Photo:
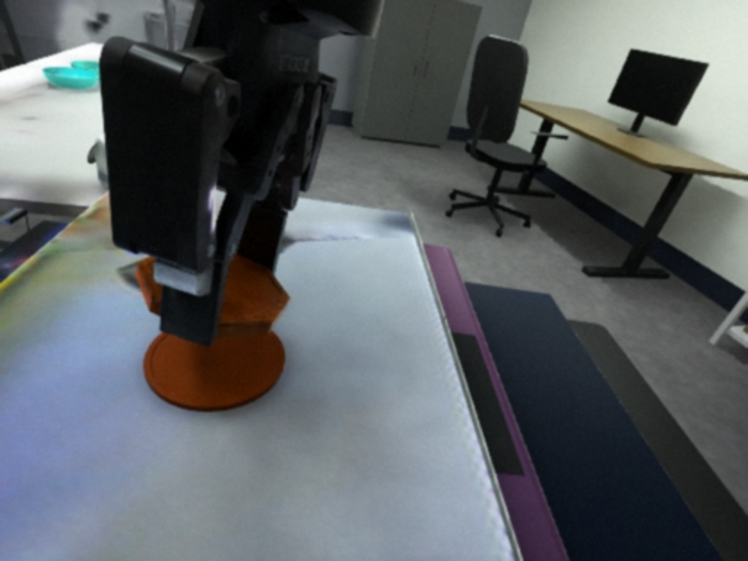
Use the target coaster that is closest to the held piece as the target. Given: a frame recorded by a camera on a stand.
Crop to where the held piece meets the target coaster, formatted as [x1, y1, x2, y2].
[120, 260, 350, 490]
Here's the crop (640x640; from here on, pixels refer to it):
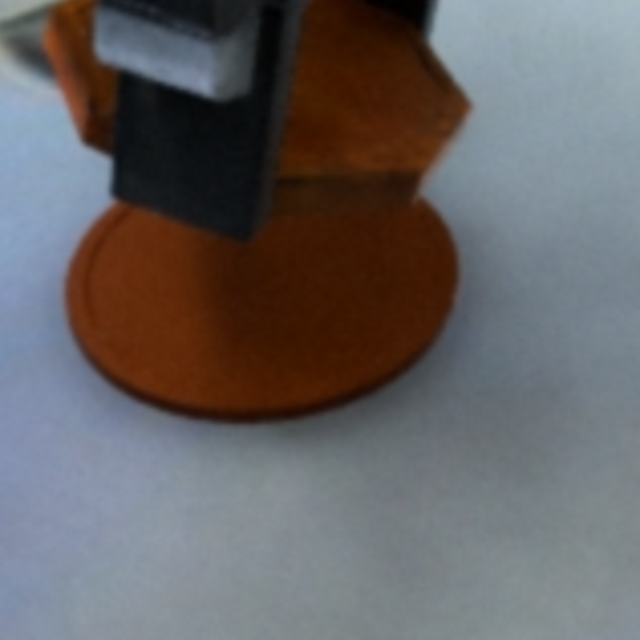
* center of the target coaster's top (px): (273, 263)
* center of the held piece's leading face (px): (264, 93)
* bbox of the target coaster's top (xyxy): [65, 149, 457, 410]
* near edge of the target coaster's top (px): (273, 410)
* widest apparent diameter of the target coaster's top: 393 px
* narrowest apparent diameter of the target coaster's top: 259 px
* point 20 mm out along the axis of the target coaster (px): (273, 176)
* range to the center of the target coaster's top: 23.8 cm
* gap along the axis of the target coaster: 33 mm
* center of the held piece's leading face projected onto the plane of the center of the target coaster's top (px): (264, 242)
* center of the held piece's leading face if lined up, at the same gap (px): (274, 113)

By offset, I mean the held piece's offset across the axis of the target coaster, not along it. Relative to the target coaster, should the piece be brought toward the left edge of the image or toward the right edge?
It should be brought toward the right edge.

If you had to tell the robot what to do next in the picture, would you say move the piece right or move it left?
I'd say move it right.

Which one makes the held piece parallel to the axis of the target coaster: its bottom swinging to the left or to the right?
right

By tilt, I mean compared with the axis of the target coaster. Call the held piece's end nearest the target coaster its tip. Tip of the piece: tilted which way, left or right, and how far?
13° to the left

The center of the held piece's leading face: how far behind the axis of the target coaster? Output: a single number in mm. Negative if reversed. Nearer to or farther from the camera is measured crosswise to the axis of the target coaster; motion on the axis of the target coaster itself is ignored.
6

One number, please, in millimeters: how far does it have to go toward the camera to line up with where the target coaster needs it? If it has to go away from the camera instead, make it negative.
+6 mm

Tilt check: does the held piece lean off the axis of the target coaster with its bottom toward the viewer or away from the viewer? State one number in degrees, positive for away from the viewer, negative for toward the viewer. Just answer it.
-1
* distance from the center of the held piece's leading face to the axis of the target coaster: 6 mm
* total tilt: 13 degrees
